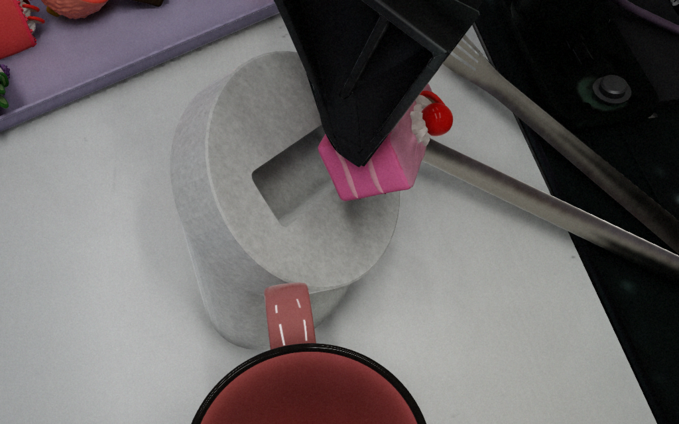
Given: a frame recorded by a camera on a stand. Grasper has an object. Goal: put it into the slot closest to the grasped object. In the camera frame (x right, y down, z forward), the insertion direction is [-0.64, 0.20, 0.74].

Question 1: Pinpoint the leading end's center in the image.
(348,136)
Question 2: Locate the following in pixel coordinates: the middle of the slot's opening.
(312,167)
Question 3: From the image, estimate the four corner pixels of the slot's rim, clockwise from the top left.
(248,174), (337,109), (367,160), (284,231)
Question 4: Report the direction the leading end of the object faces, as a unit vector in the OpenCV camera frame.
[-0.88, 0.18, 0.44]
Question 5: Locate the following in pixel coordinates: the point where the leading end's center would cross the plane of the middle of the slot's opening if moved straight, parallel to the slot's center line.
(299,156)
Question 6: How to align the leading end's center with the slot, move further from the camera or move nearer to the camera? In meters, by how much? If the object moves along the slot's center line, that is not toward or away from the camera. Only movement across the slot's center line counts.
0.0053 m further
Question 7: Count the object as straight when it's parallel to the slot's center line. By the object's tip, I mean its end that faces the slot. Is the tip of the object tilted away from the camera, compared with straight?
No
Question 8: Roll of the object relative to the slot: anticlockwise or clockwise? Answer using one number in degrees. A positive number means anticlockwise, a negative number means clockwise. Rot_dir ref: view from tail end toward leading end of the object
10
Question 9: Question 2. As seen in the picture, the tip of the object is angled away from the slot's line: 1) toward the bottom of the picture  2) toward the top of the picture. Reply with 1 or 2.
2
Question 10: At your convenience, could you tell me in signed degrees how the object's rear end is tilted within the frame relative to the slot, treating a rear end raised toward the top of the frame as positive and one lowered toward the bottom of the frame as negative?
-8°
